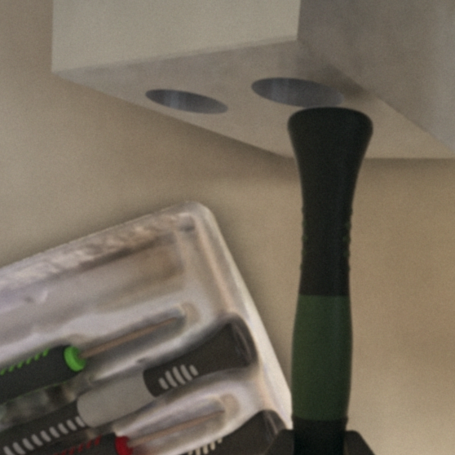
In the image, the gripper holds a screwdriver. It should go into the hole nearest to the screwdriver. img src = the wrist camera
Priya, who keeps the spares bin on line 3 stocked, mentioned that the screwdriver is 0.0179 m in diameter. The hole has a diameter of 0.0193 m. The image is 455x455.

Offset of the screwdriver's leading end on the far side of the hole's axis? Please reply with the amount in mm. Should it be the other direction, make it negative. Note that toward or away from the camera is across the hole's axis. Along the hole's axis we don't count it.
-1.0
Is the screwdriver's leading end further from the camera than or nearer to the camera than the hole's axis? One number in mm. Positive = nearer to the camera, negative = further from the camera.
1.0
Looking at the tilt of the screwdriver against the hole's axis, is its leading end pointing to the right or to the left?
left
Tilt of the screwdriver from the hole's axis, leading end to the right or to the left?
left
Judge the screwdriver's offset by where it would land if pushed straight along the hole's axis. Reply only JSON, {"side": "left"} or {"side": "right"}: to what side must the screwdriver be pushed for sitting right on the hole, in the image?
{"side": "left"}
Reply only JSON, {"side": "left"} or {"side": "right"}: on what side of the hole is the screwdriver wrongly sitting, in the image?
{"side": "right"}
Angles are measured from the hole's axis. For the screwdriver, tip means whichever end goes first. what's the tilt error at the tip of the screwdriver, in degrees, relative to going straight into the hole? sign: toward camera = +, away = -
-3°
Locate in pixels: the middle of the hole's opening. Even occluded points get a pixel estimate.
[298, 94]
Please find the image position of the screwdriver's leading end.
[330, 114]
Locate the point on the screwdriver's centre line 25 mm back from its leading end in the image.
[326, 237]
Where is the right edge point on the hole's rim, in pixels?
[344, 100]
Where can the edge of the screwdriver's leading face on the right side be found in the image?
[372, 116]
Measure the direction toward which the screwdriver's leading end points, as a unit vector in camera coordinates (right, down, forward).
[0.03, -0.99, -0.10]
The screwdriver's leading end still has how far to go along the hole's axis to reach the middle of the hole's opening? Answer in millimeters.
3.5 mm
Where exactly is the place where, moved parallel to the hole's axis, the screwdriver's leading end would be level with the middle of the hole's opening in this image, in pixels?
[332, 96]
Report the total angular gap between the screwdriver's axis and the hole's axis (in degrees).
5
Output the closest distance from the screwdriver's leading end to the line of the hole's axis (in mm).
7.2
